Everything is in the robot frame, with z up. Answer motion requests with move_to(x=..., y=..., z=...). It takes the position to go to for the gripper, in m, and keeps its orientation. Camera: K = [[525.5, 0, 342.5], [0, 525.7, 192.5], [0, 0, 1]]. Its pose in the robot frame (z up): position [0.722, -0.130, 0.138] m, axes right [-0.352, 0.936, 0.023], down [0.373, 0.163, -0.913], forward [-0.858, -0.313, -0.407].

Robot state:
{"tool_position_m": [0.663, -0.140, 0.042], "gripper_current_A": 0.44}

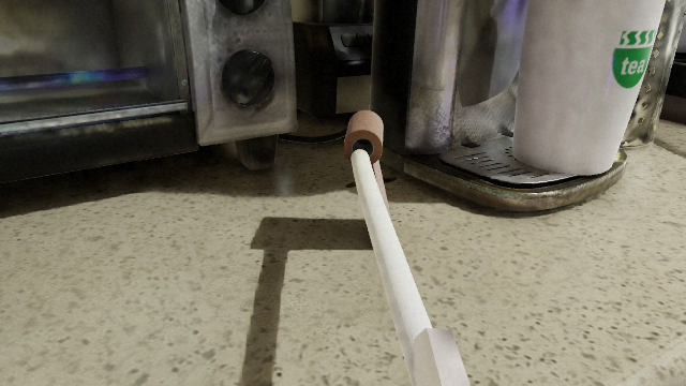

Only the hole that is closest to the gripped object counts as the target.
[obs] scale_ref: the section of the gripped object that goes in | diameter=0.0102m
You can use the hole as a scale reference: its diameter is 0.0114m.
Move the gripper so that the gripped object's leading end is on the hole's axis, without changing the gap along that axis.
move_to(x=0.663, y=-0.139, z=0.047)
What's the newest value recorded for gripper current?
0.44 A
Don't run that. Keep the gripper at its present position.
move_to(x=0.663, y=-0.140, z=0.042)
